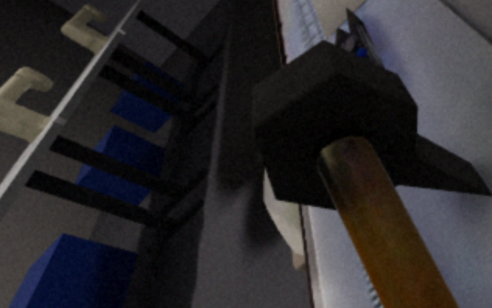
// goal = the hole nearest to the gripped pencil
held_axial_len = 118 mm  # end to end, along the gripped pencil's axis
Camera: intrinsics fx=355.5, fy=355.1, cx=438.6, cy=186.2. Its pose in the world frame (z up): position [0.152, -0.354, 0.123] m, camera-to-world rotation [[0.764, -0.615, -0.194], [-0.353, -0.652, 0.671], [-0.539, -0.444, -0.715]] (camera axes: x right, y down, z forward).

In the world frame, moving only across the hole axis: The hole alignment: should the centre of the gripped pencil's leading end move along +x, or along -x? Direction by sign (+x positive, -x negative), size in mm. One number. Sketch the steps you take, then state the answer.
Move right ≈ 0.5 mm, along [0.84, 0.00, -0.54]
Move farther from the camera ≈ 4.3 mm, along [-0.54, 0.00, -0.84]
x: 0.5 × 0.84 + 4.3 × -0.54 = -1.9 mm
Final answer: -1.9

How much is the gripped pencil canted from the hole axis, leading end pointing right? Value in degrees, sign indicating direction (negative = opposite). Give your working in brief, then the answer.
Leading end at (342, 151)
30 mm back along its center line: (409, 283)
If it were straight, that would be at (377, 272)
The difference has a component of 29.0 px right
At about 6.46 px/mm, that's 29.0 / 6.46 = 4.5 mm
Its back end leans asin(4.5 / 30) = 9° that way, so its leading end points left
Final answer: -9

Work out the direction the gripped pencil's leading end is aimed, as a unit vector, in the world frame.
[0.03, 0.94, 0.33]

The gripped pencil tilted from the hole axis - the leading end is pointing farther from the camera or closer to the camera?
closer

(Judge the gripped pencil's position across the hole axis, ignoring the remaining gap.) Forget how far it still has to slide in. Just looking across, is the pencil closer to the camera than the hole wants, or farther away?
closer

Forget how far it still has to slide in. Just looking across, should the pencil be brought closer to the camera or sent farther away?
farther away
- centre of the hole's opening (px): (346, 155)
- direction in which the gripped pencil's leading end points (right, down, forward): [-0.49, -0.78, 0.39]
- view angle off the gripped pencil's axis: 55°
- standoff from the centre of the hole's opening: 4.1 mm
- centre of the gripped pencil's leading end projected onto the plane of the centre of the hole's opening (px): (339, 140)
